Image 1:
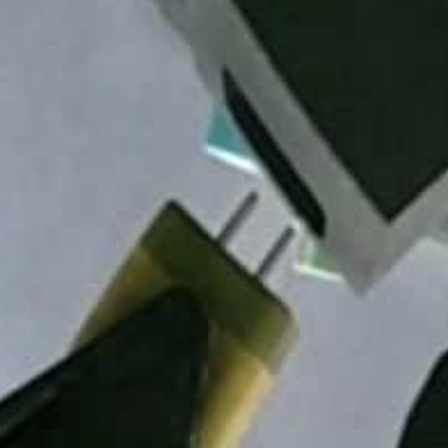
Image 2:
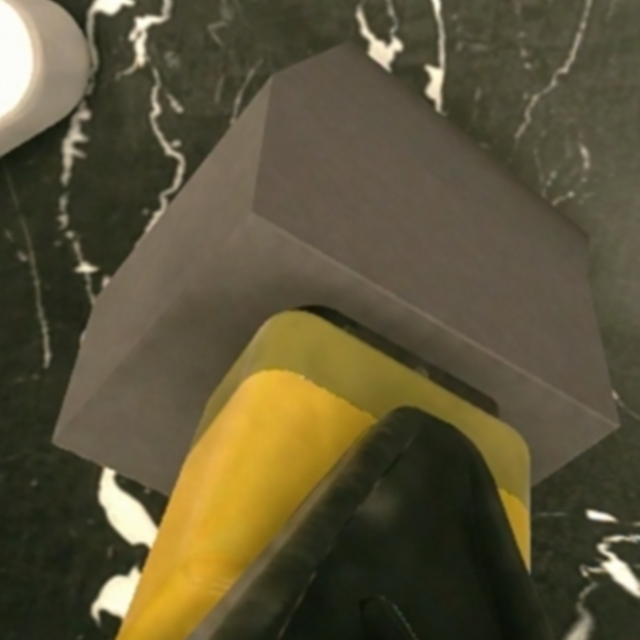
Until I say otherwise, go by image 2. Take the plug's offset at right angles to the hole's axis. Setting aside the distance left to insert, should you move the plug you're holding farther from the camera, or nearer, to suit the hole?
Farther
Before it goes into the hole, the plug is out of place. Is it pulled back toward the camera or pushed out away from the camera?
Pulled back
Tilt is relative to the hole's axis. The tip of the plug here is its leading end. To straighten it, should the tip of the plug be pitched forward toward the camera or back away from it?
The tip should be pitched forward toward the camera.
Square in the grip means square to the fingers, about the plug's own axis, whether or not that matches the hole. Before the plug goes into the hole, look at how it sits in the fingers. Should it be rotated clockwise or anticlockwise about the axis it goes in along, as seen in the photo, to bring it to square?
It should be rotated clockwise.
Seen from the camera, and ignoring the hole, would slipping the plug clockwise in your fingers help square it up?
Yes
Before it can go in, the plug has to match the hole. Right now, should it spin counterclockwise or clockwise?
clockwise
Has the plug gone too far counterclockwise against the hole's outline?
Yes
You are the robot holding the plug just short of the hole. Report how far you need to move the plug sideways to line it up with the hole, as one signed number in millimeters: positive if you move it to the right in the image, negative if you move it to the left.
-2.7 mm
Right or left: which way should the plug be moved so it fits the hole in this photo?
left
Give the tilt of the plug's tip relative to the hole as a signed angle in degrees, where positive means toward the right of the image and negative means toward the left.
+7°
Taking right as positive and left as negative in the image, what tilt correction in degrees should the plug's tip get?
-7°
